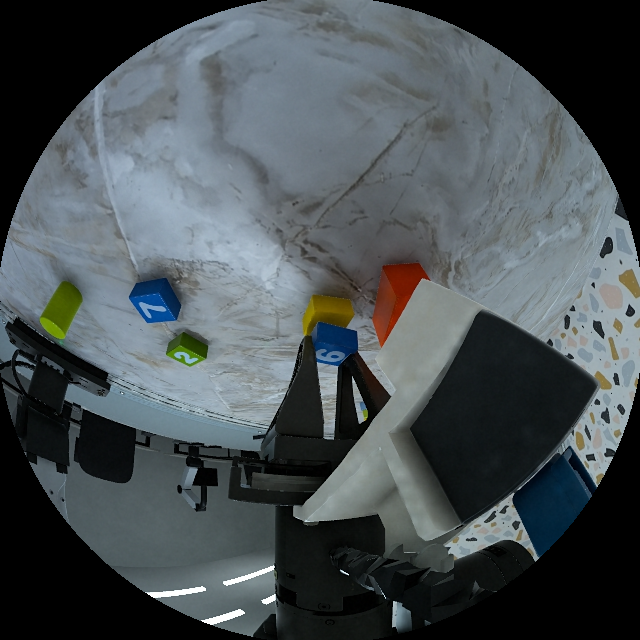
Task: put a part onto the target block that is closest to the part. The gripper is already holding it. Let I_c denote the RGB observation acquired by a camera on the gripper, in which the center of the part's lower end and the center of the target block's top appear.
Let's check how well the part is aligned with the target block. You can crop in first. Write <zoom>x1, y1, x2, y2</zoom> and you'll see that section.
<zoom>270, 280, 380, 390</zoom>
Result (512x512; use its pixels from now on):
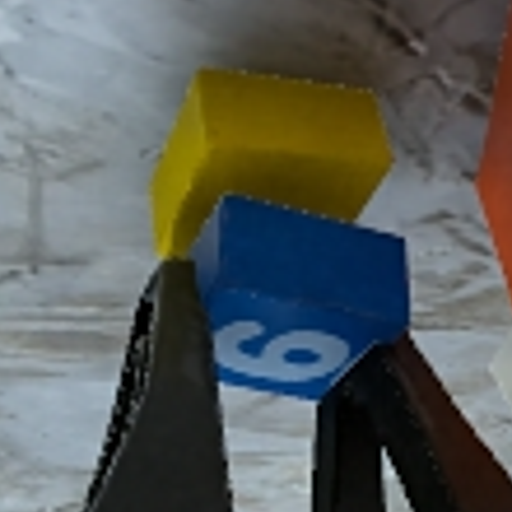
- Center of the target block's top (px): [272, 214]
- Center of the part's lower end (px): [281, 261]
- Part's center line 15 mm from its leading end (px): [279, 351]
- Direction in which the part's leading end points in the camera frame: [0.04, -0.80, 0.60]
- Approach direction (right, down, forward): [-0.13, -0.79, 0.60]
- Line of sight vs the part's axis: 57°
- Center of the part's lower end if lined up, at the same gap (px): [278, 250]

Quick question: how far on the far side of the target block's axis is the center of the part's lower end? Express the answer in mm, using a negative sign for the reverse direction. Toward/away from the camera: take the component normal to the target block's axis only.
+3

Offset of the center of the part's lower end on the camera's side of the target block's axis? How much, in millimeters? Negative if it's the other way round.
-3

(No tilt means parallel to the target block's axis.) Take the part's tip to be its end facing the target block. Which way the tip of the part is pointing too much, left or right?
It points too much to the right.

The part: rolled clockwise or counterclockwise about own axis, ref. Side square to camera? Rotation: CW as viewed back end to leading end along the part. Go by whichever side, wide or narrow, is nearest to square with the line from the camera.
Clockwise

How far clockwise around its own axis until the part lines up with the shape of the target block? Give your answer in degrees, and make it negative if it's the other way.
-2
